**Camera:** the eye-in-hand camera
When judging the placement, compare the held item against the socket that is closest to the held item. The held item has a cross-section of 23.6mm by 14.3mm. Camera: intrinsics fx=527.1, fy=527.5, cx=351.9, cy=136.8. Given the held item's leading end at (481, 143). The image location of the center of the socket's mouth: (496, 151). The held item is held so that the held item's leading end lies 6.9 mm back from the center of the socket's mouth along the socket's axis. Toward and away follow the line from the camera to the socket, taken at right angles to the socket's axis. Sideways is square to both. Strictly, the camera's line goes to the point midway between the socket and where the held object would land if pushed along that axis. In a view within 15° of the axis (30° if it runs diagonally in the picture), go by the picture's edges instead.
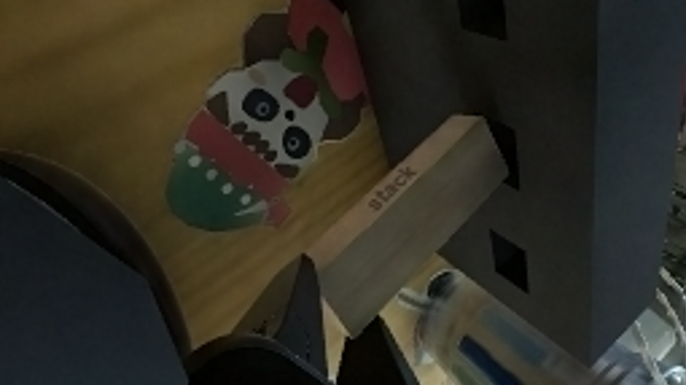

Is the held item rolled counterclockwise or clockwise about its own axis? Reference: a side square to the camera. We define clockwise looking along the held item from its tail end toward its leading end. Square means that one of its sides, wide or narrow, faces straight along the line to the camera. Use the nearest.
Clockwise
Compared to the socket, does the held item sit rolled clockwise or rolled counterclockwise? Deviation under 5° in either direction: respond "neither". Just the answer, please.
Counterclockwise
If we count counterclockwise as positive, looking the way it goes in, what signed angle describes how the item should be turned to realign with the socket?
-16.9°
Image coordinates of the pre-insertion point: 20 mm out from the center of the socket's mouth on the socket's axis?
(456, 182)
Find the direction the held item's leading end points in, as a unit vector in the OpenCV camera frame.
[0.70, -0.59, 0.40]
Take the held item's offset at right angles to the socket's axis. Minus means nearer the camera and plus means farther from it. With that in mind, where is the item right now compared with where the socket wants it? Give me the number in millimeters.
-6.4 mm
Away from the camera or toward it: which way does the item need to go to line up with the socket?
away
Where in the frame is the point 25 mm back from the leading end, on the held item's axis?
(433, 190)
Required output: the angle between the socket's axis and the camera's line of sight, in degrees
57.1
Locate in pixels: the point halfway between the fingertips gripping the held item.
(325, 294)
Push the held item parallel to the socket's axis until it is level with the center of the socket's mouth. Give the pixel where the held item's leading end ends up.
(495, 133)
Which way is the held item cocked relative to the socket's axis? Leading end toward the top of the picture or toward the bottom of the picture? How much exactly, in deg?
7.2° up
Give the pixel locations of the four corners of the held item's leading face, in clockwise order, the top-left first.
(452, 114), (483, 115), (511, 173), (479, 168)
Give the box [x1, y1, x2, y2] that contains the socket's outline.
[473, 111, 520, 191]
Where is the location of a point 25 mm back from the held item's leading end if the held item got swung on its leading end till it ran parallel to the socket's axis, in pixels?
(427, 183)
